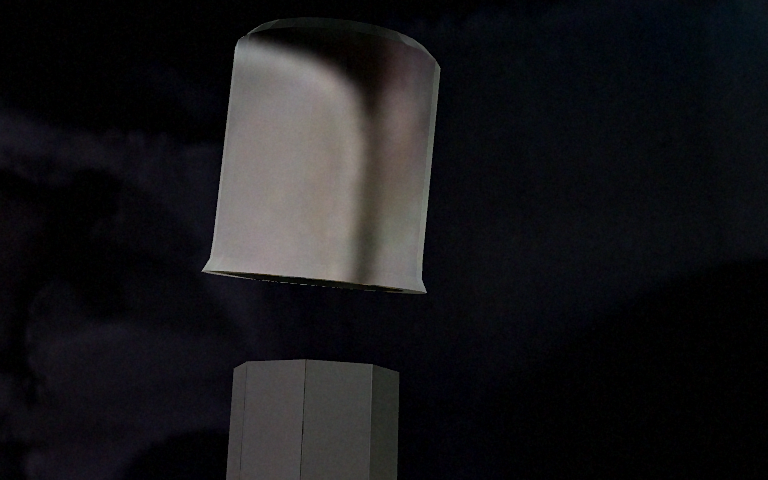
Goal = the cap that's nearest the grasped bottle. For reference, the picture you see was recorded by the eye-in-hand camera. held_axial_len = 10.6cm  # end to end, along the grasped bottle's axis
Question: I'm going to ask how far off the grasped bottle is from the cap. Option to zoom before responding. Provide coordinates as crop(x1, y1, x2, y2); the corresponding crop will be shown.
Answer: crop(160, 90, 550, 480)
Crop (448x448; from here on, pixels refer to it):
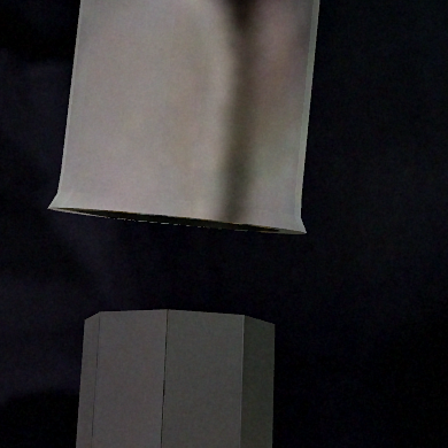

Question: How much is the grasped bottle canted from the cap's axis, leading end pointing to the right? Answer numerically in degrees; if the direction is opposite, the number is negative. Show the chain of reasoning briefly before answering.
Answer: Leading end at [179, 320]
10 mm back along its center line: [175, 433]
If it were straight, that would be at [168, 431]
The difference has a component of 7.0 px to the right
At about 11.16 px/mm, that's 7.0 / 11.16 = 0.6 mm
Its back end leans asin(0.6 / 10) = 3° that way, so its leading end points to the left
Final answer: -3

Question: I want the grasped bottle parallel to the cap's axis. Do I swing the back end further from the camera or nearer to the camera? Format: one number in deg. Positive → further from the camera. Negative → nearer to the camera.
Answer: 11

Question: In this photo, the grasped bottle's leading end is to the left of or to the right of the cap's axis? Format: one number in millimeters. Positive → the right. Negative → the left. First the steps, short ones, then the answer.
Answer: Leading end at [179, 320], cap at [179, 221]
Gap along the axis ≈ 9.0 mm
Pushed straight in, it lands at [189, 222]
Its miss has a component of 10.4 px to the right
Scale that way ≈ 10.91 px/mm
Offset = 10.4 / 10.91 = 1.0 mm
Final answer: 1.0

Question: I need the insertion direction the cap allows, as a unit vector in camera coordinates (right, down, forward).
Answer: [0.09, -0.99, 0.09]

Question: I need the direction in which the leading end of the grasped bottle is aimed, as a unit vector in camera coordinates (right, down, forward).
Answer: [0.02, -0.96, 0.27]

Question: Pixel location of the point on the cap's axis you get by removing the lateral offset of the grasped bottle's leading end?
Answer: [169, 320]
